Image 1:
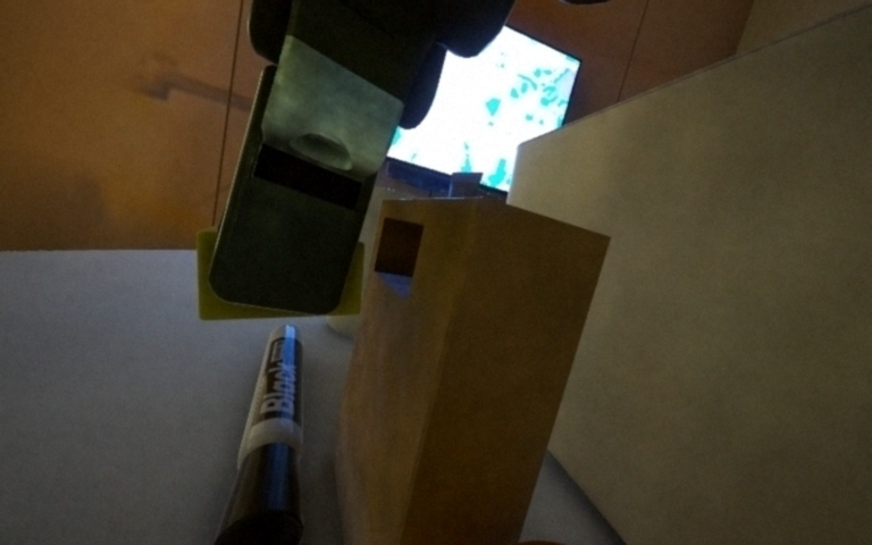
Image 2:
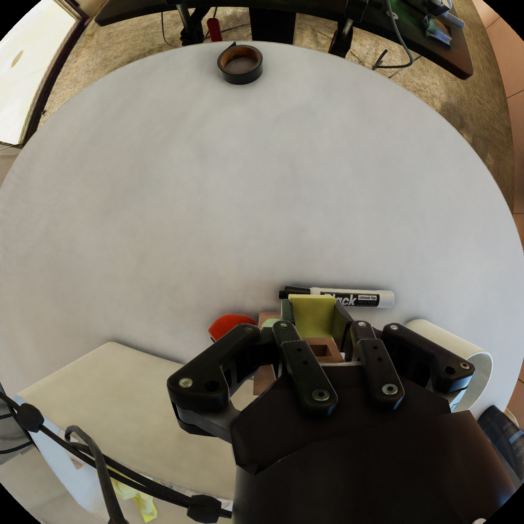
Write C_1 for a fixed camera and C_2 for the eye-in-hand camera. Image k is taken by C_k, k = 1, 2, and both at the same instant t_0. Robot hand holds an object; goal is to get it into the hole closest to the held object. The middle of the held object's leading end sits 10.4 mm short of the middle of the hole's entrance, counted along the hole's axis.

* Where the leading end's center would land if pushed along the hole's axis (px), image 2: (307, 346)
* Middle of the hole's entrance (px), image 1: (394, 252)
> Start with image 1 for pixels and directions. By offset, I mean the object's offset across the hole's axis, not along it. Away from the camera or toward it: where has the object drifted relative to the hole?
Away from it
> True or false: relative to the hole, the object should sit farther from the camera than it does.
False
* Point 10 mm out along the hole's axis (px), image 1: (356, 245)
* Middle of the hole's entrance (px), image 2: (307, 350)
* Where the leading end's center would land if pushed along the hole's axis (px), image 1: (388, 271)
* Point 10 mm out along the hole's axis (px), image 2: (308, 338)
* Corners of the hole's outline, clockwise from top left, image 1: (384, 216), (424, 224), (407, 302), (373, 271)
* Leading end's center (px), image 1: (350, 265)
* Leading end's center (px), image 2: (309, 334)
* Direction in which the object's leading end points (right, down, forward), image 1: [0.90, 0.02, 0.44]
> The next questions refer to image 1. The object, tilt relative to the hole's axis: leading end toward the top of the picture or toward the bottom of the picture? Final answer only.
Up
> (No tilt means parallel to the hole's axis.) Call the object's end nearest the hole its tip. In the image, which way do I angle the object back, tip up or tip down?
Tip down
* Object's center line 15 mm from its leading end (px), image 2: (310, 314)
